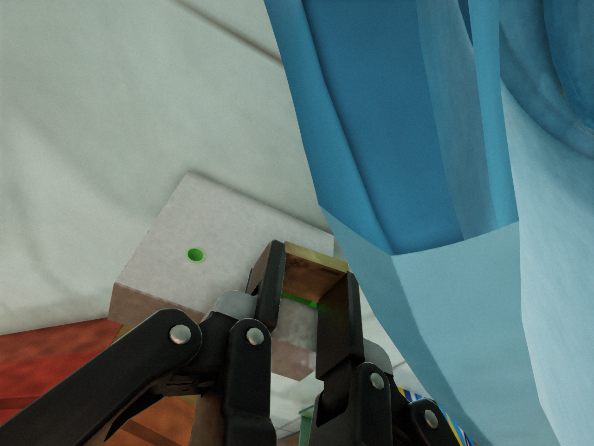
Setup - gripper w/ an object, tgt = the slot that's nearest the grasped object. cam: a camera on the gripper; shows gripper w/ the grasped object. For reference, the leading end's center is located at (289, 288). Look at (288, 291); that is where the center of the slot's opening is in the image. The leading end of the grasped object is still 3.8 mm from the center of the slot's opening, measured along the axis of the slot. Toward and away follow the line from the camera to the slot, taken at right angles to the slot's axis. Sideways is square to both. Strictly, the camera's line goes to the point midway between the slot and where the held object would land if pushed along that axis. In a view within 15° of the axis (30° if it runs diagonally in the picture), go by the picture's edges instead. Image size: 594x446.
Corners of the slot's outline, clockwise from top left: (259, 273), (317, 296), (316, 308), (256, 285)
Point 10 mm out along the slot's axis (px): (298, 279)
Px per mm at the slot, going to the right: 2.3
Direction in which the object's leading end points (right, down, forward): [-0.47, 0.62, 0.63]

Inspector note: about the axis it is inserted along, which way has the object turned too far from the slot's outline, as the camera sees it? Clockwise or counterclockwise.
counterclockwise

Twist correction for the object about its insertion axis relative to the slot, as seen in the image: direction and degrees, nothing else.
clockwise 7°

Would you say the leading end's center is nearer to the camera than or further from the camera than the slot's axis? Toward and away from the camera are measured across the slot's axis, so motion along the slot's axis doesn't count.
Nearer

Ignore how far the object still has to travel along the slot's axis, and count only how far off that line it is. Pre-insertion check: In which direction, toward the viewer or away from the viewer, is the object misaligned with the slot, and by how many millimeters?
Toward the viewer, 1.7 mm

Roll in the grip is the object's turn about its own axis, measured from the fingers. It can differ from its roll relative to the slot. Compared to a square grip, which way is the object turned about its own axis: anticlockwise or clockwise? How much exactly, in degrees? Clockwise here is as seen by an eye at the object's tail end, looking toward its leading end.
7° anticlockwise
